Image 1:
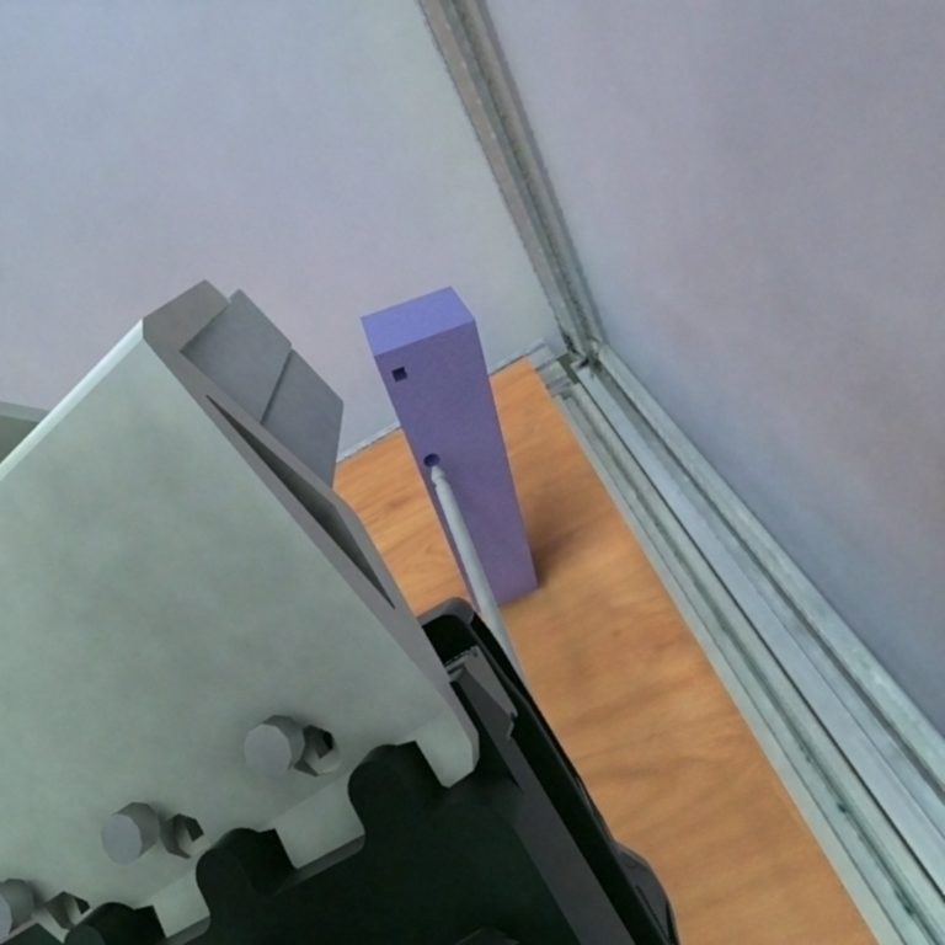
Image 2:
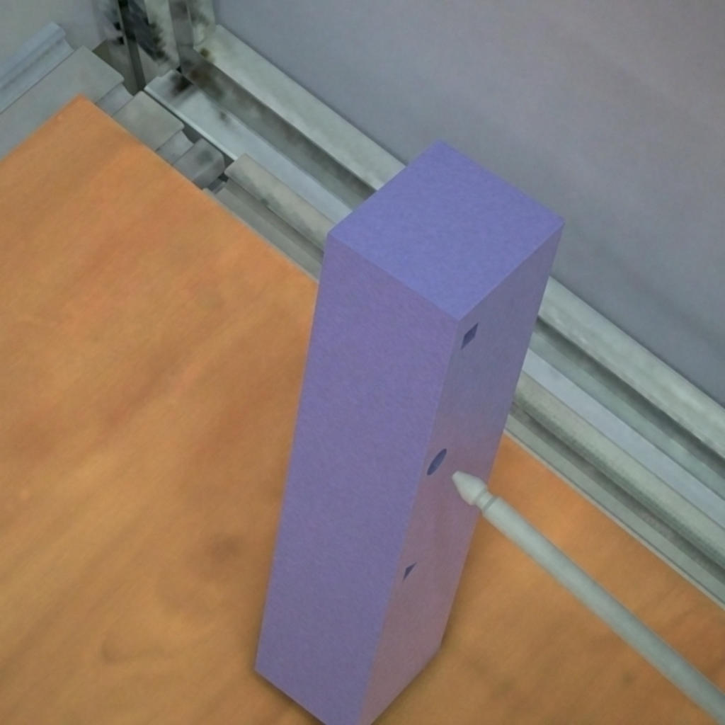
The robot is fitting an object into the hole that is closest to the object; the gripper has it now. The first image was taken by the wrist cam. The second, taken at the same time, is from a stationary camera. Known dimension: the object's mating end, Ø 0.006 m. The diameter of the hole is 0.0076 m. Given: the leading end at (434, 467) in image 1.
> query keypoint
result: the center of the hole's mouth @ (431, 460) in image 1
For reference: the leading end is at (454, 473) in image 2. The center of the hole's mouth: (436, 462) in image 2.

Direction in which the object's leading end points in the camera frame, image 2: [-0.74, -0.65, 0.16]
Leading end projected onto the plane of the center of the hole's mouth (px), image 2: (437, 461)
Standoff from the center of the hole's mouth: 4.9 mm
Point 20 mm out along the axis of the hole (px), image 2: (505, 510)
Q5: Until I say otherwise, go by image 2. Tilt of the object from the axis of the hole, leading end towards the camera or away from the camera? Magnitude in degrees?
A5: Towards, 9.1°
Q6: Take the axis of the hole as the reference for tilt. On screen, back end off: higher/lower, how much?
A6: Lower, 6.3°
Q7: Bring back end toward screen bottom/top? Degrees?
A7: Toward screen top, 6.3°
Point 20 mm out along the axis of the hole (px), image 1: (442, 489)
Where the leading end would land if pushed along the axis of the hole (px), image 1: (432, 460)
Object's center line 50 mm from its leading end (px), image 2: (617, 617)
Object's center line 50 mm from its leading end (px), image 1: (471, 562)
